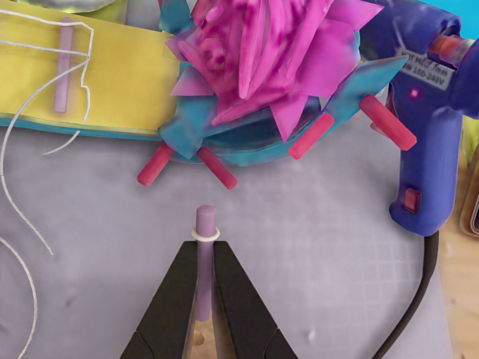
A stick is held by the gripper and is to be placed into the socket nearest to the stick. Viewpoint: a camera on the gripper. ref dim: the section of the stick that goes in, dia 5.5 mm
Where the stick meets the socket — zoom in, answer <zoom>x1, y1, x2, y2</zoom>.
<zoom>130, 219, 270, 359</zoom>
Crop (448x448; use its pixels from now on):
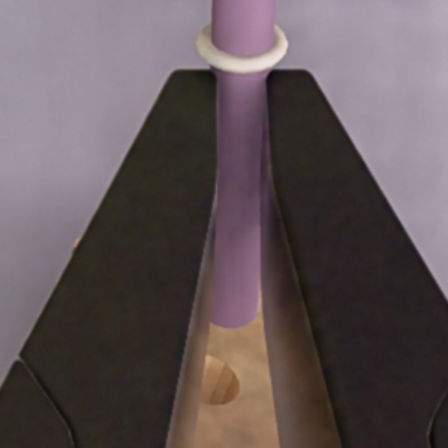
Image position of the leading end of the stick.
(230, 313)
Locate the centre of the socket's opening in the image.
(205, 378)
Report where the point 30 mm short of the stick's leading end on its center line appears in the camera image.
(241, 62)
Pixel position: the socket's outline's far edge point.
(214, 357)
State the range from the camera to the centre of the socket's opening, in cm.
14.3 cm
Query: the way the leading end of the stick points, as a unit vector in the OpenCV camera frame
[-0.07, 0.89, 0.44]
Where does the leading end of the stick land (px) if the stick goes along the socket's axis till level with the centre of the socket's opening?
(204, 380)
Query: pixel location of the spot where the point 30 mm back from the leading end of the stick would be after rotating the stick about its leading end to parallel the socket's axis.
(333, 53)
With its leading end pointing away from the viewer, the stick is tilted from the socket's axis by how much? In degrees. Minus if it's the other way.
12
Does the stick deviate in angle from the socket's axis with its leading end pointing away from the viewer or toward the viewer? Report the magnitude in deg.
away, 12°
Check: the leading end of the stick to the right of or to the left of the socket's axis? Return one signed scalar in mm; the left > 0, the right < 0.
0.1
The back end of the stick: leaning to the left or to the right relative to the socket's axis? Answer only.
left
